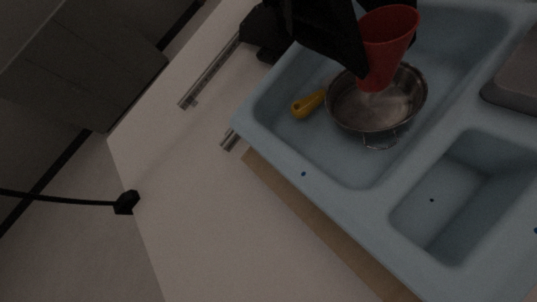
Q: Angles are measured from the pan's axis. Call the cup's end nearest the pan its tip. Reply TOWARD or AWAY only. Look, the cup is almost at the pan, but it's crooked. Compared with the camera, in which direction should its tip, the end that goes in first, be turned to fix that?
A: AWAY

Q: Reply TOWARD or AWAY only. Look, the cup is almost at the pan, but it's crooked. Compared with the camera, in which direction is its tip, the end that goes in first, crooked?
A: TOWARD
